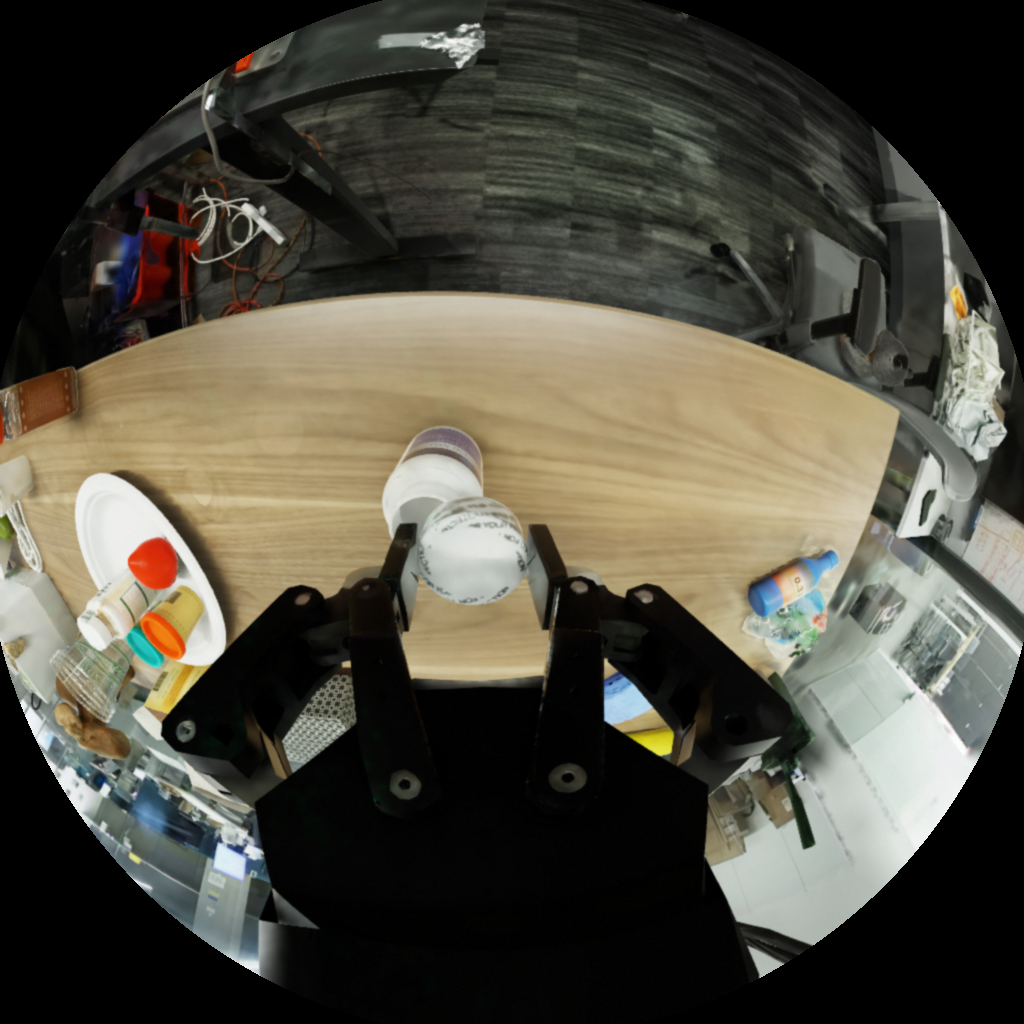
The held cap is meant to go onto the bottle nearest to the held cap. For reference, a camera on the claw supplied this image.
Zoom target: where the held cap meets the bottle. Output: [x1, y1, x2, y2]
[310, 380, 620, 690]
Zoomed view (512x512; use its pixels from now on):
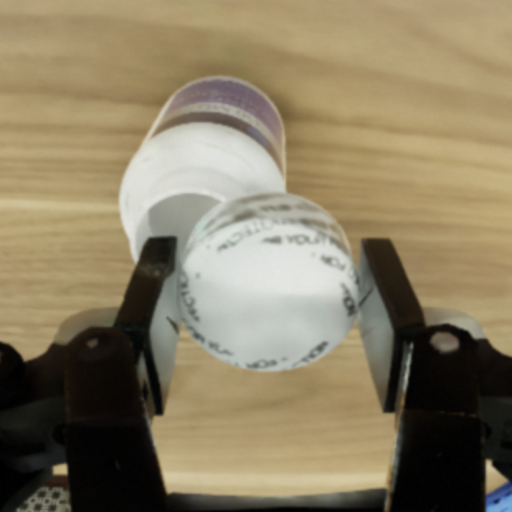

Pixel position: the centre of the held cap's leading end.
(268, 263)

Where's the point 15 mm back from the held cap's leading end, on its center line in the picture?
(268, 299)

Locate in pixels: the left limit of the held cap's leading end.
(186, 253)

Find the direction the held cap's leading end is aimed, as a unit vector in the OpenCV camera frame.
[-0.10, -0.45, 0.89]

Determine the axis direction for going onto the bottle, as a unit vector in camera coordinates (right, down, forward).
[-0.09, -0.45, 0.89]

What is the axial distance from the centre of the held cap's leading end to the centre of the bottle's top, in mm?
2.9 mm

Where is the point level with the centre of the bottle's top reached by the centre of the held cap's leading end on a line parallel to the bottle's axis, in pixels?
(268, 257)

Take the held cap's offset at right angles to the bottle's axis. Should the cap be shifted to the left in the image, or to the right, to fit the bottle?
It should be shifted to the left.

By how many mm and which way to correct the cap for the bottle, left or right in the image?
18.3 mm left

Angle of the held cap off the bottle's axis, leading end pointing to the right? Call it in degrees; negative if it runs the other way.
-1
